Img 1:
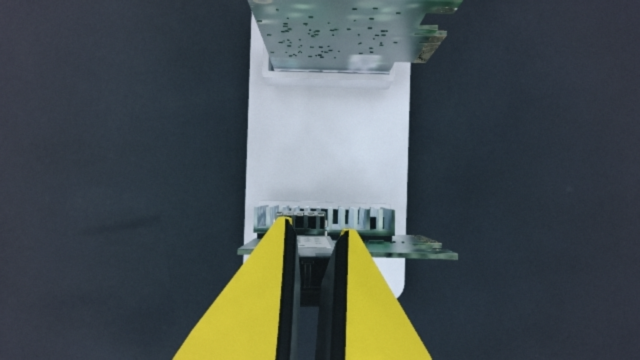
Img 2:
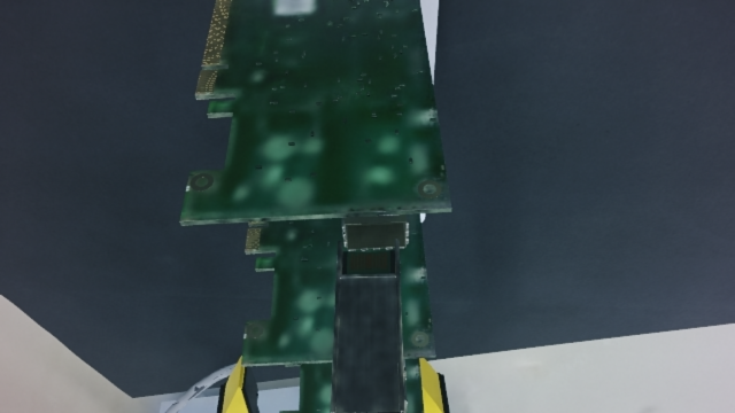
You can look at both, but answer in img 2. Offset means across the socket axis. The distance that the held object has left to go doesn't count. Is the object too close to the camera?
Yes.

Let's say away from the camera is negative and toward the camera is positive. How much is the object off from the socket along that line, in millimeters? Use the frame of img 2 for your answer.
+4.5 mm

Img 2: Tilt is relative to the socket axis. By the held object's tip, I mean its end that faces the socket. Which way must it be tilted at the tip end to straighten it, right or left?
left

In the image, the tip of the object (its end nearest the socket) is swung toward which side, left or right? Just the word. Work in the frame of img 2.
right

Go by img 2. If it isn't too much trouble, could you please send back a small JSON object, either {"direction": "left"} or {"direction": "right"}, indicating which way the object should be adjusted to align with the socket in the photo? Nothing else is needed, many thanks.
{"direction": "right"}

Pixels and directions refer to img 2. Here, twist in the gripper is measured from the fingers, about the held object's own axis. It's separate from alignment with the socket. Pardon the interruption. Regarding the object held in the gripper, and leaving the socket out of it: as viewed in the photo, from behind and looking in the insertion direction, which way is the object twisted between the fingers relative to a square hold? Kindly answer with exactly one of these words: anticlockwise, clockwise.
anticlockwise

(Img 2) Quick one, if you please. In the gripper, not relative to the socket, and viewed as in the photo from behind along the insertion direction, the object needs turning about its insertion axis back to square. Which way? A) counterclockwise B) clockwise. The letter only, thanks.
B
